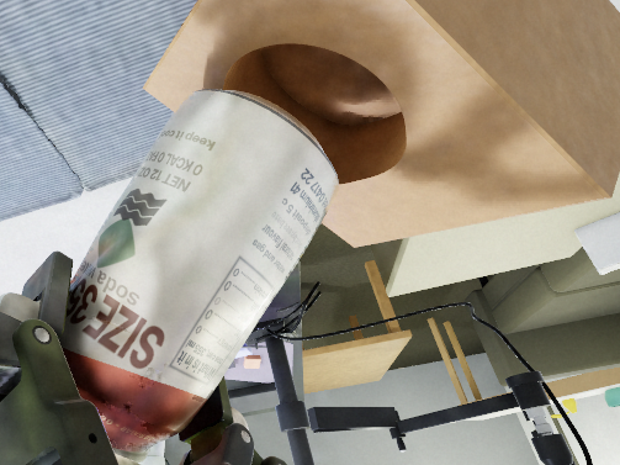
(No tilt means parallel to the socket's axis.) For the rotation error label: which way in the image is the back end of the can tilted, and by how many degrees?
Left, 6°

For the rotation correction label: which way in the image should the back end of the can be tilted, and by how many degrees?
Right, 6°

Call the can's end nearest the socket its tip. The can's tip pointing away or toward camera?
toward

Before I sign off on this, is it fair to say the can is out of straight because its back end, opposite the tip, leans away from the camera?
Yes

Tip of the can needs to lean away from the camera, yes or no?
Yes

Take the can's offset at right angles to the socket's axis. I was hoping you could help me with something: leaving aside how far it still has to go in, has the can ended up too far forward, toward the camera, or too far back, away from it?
back

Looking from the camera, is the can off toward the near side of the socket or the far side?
Far side

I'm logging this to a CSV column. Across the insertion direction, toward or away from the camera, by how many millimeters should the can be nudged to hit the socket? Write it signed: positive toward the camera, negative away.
3.8

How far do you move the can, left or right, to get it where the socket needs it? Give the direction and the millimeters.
10.3 mm right

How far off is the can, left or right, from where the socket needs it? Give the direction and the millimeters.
10.3 mm left

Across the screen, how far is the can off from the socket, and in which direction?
10.3 mm to the left
